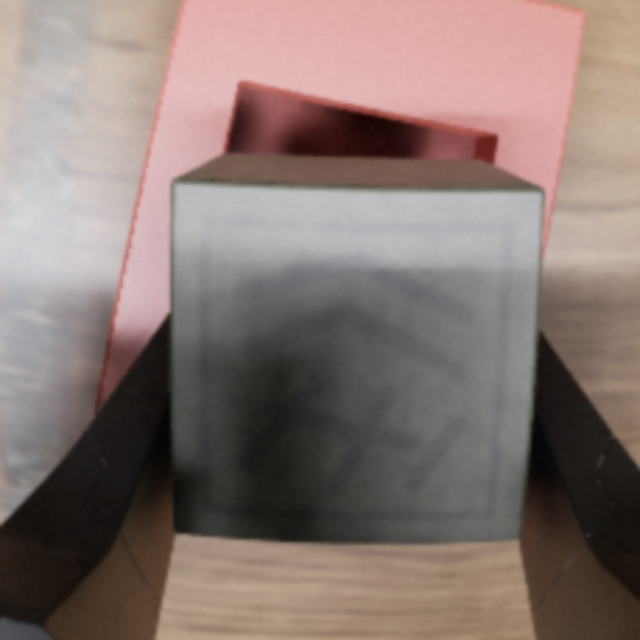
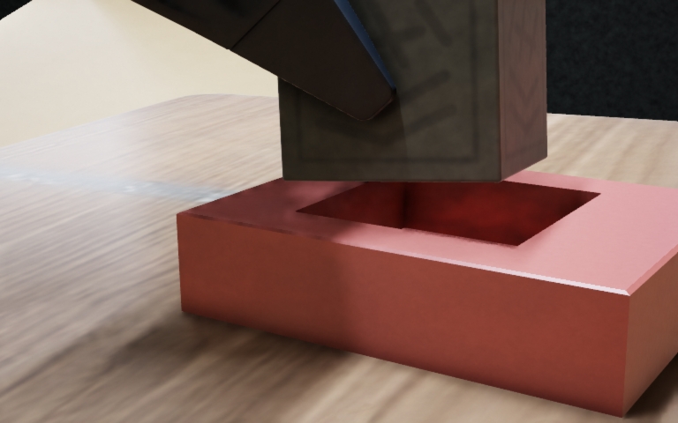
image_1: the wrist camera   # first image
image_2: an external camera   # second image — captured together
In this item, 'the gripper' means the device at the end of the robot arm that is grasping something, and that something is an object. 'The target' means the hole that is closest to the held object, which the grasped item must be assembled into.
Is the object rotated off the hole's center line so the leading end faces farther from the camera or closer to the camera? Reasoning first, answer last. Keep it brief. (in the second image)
If it were straight, the object would be seen about 77° from end-on
It's seen about 83° from end-on
Its back end leans 83 - 77 = 6° farther from the camera, so its leading end points closer to the camera
Final answer: closer
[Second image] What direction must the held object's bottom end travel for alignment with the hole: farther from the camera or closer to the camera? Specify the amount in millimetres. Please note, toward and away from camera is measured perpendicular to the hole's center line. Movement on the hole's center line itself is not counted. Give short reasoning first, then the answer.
Leading end at (421, 169), hole at (451, 202)
Gap along the axis ≈ 8.4 mm
Pushed straight in, it lands at (420, 200)
Its miss has a component of 1.6 px farther from the camera
Scale that way ≈ 0.98 px/mm
Offset = 1.6 / 0.98 = 1.6 mm
Final answer: closer, 1.6 mm
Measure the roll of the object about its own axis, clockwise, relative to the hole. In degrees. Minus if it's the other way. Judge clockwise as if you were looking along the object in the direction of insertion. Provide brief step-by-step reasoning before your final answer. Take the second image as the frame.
Across its leading end, its midline runs from (323, 168) to (526, 169)
Matched to the hole, that would run from (332, 166) to (520, 172)
So it's rolled about 10° counterclockwise
Final answer: -10
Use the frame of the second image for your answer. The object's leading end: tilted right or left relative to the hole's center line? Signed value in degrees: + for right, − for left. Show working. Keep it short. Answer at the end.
Leading end at (421, 169)
30 mm back along its center line: (417, 53)
If it were straight, that would be at (421, 54)
The difference has a component of 4.9 px left
At about 3.93 px/mm, that's 4.9 / 3.93 = 1.2 mm
Its back end leans asin(1.2 / 30) = 2° that way, so its leading end points right
Final answer: 2
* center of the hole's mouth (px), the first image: (342, 249)
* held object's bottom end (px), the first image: (349, 294)
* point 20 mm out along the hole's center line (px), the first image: (353, 261)
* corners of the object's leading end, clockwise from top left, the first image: (222, 152), (484, 159), (472, 420), (219, 415)
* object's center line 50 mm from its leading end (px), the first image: (353, 374)
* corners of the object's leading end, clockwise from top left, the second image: (281, 181), (359, 158), (548, 158), (500, 183)
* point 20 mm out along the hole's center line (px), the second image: (453, 126)
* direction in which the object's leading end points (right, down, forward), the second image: [0.04, 0.99, 0.15]
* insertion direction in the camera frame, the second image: [0.01, 0.96, 0.27]
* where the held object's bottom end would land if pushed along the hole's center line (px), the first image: (345, 287)
